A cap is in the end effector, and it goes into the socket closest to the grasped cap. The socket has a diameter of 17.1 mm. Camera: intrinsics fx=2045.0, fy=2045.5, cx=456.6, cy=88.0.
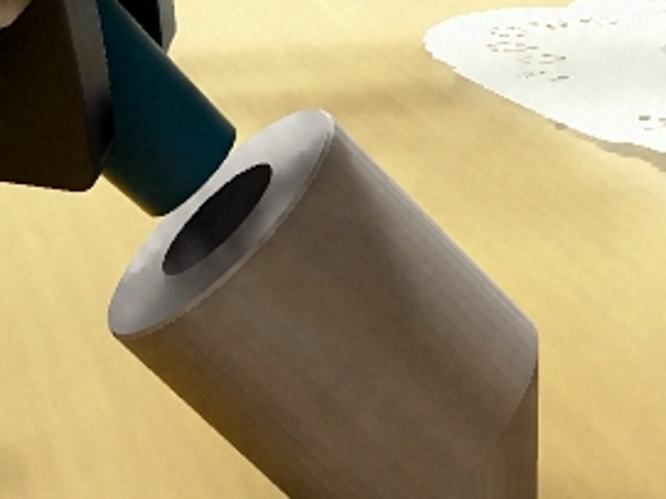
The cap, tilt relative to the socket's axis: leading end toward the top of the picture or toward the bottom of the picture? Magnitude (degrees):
1 degree up
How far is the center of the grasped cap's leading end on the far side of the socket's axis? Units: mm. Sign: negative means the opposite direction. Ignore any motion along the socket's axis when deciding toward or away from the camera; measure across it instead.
-0.7
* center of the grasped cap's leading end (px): [195, 173]
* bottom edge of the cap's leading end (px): [151, 218]
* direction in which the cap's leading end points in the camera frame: [0.67, 0.68, 0.30]
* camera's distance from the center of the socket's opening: 23.5 cm
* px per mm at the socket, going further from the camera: 2.5
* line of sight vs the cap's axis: 76 degrees
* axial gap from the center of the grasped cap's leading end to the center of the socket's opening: 5.7 mm
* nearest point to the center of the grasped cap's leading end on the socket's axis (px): [182, 184]
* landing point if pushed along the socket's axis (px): [229, 207]
